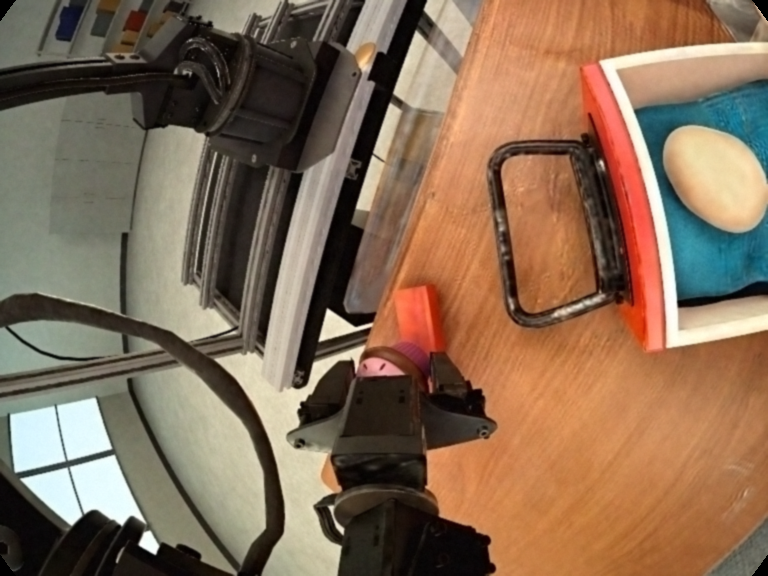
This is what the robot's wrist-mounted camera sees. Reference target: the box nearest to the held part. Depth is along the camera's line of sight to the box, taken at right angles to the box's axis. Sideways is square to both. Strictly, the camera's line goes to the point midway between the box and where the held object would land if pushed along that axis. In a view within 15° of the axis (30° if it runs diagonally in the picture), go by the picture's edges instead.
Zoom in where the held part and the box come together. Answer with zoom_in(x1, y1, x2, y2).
zoom_in(290, 220, 500, 430)
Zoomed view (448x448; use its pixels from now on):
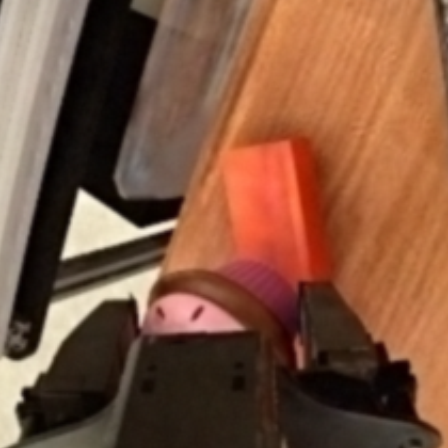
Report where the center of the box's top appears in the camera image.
[275, 281]
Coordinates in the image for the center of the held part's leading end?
[261, 297]
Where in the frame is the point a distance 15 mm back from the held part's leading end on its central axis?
[237, 324]
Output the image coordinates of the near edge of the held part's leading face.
[294, 283]
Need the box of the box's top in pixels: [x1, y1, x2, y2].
[217, 138, 331, 409]
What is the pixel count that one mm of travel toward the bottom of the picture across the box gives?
3.0
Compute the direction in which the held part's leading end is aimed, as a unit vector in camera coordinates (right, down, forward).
[0.55, -0.41, 0.72]
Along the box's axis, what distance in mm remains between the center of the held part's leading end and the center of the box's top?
10.7 mm
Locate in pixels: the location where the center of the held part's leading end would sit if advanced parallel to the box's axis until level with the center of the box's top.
[277, 288]
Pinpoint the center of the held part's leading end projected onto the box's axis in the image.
[259, 289]
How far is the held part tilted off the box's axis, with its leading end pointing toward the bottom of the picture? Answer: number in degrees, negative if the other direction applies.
-16
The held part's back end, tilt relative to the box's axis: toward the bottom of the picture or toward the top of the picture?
Down
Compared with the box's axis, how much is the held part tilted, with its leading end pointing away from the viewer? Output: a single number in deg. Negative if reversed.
-13
